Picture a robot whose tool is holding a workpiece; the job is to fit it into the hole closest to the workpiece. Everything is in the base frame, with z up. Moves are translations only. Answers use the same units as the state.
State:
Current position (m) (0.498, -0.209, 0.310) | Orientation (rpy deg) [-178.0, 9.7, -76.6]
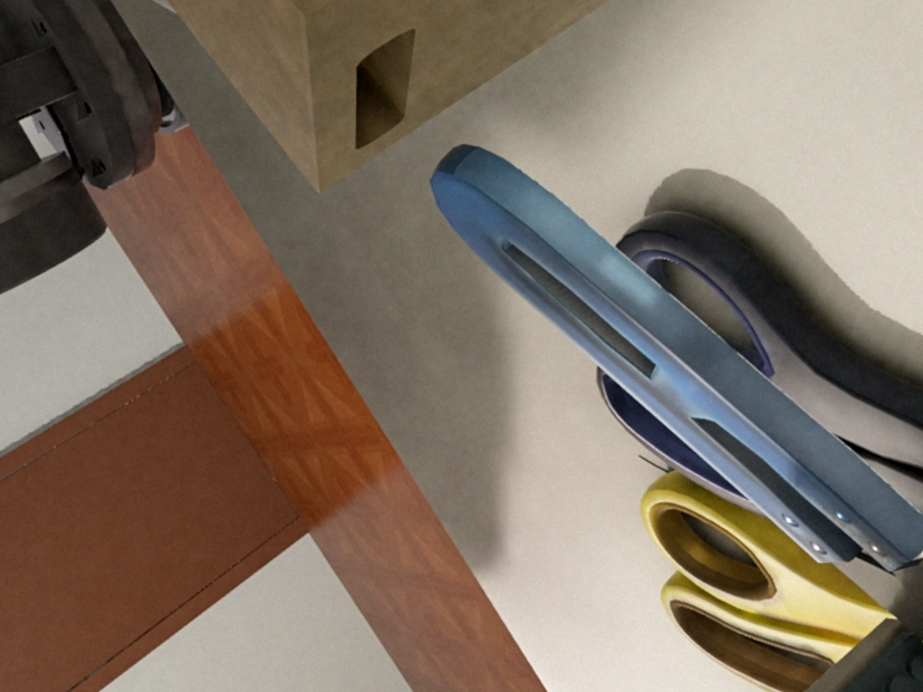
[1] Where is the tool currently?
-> (0.498, -0.209, 0.310)
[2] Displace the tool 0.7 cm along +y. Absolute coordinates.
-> (0.498, -0.202, 0.310)
